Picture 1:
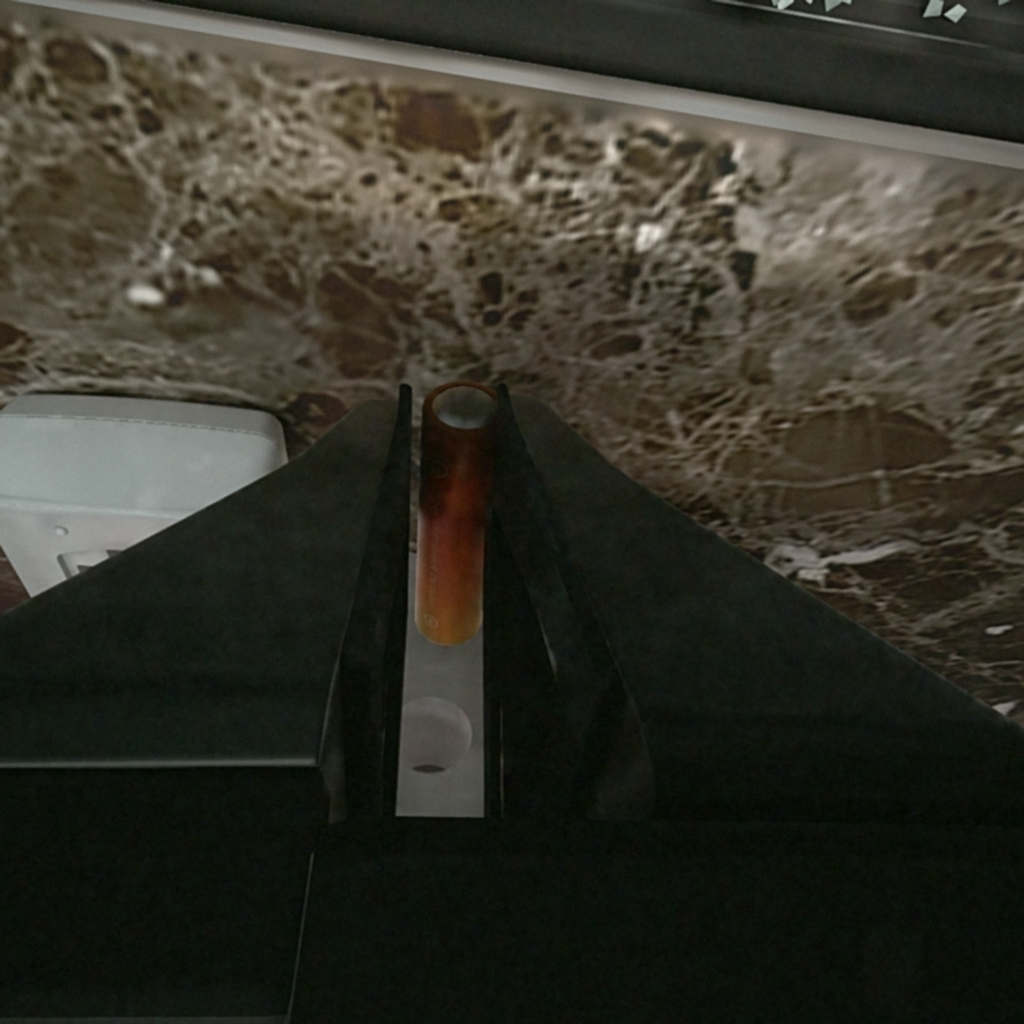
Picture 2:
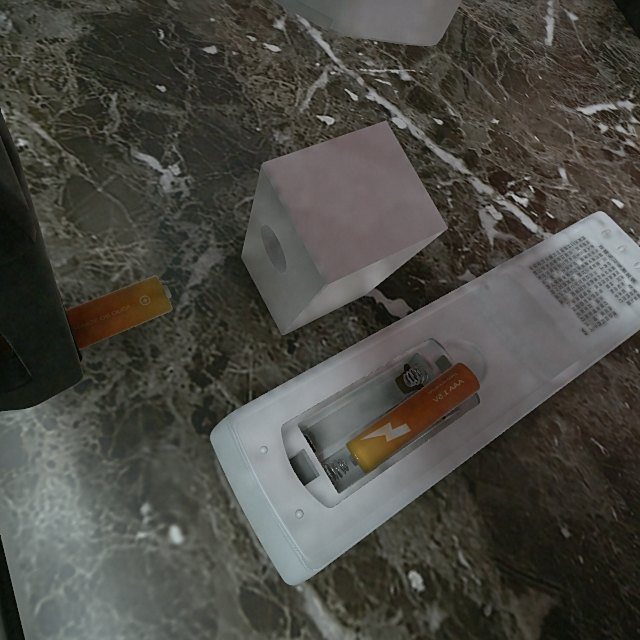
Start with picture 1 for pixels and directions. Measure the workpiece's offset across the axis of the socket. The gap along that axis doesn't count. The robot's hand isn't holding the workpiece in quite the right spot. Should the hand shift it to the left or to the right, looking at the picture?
It should shift it to the left.
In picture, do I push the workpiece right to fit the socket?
No
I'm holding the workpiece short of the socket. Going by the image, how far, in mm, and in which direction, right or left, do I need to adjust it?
2.0 mm, left
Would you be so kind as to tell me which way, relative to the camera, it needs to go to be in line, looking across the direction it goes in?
Toward the camera
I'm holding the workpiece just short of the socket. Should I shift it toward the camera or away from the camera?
I should shift it toward the camera.
